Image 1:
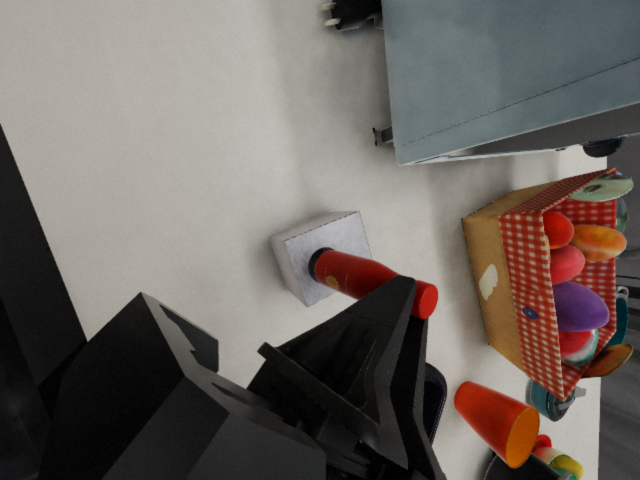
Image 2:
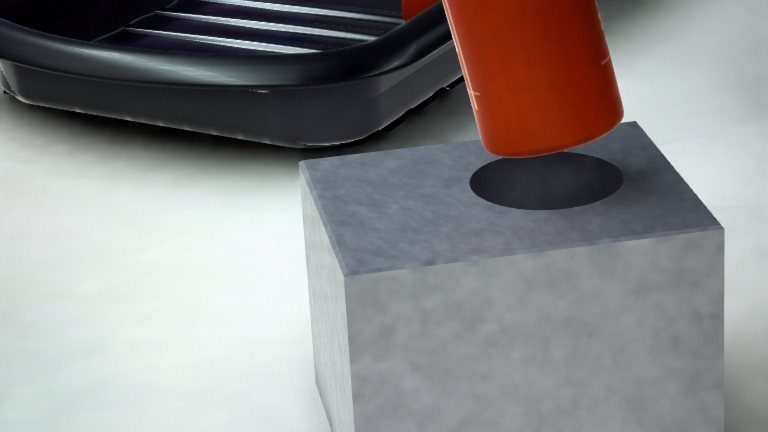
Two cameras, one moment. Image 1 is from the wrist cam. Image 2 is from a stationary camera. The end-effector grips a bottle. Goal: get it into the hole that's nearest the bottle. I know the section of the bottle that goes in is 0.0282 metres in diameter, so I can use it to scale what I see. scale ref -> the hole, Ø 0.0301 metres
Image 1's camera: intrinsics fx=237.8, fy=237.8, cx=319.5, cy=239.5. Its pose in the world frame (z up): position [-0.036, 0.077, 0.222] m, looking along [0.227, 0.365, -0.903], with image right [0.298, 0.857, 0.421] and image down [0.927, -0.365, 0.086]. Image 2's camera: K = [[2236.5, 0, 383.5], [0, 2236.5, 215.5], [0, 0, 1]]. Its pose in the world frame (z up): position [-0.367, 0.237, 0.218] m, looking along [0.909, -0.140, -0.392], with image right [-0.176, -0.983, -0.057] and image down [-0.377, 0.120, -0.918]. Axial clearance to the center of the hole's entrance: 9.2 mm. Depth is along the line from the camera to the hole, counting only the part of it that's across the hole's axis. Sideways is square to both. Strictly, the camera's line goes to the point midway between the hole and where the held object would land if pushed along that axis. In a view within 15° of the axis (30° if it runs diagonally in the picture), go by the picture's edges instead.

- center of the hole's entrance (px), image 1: [325, 265]
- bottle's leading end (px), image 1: [328, 267]
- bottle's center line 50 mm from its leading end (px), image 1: [380, 286]
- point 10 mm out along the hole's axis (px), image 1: [331, 267]
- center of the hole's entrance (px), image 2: [546, 179]
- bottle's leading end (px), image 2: [556, 136]
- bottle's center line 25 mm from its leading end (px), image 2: [523, 14]
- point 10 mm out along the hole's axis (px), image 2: [544, 132]
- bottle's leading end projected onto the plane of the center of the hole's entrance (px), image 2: [557, 181]
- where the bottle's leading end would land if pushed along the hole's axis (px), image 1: [322, 265]

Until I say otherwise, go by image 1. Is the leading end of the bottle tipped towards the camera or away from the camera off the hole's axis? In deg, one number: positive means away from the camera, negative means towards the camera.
-14

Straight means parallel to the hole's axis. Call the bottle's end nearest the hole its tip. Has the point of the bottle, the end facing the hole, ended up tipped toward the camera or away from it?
Toward the camera

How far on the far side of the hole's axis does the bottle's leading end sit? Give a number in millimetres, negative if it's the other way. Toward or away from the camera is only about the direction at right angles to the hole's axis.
-2.3

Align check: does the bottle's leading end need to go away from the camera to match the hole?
yes

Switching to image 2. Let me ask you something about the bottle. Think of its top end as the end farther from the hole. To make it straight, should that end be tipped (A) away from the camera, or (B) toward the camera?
B

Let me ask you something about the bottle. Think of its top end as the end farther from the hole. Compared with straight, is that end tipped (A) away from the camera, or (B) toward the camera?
A
